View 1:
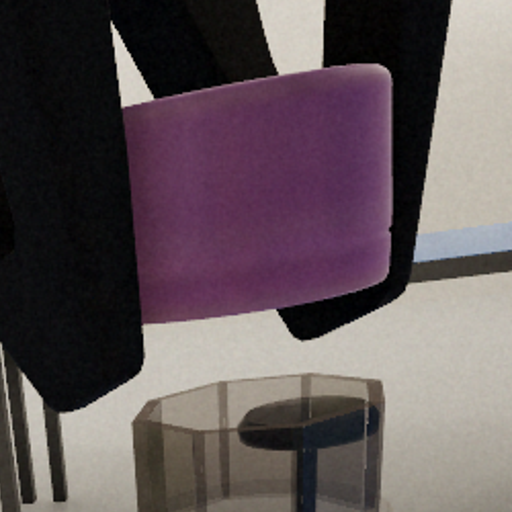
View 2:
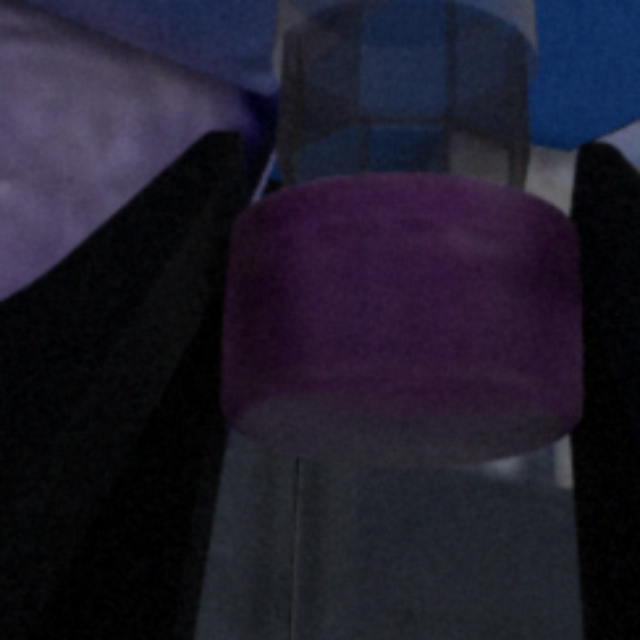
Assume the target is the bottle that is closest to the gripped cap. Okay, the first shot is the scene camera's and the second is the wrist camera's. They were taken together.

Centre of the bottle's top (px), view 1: (256, 401)
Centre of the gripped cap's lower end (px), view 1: (221, 297)
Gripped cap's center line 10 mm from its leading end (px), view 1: (219, 183)
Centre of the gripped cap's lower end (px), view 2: (404, 246)
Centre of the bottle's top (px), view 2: (403, 175)
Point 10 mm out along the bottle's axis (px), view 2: (401, 273)
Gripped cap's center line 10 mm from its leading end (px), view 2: (402, 353)
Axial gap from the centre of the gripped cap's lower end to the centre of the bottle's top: 10 mm
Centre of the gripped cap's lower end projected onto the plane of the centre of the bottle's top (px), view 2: (405, 151)
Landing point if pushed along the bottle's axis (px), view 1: (224, 395)
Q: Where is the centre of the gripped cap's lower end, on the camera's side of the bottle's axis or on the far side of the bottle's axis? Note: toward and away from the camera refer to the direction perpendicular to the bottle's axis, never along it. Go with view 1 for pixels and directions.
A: Far side
